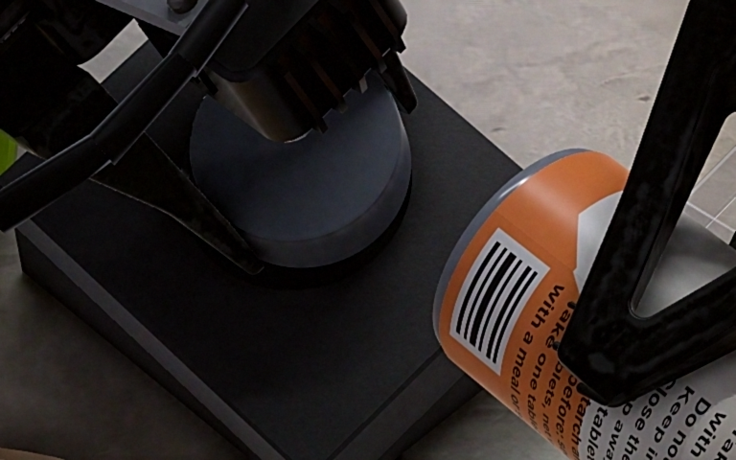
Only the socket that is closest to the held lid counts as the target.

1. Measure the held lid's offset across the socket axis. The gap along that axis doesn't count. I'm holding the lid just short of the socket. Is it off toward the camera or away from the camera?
It's off toward the camera.

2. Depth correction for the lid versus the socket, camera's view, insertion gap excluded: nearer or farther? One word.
farther

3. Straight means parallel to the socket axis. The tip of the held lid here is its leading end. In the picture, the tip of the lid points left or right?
right

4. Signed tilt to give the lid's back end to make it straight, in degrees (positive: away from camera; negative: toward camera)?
+2°

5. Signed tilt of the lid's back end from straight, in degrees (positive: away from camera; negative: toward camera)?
-2°

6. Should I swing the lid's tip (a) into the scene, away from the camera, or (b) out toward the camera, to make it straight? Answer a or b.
b

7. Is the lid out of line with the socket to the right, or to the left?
right

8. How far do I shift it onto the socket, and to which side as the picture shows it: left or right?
3.2 mm to the left

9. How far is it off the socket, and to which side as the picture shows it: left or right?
3.2 mm to the right
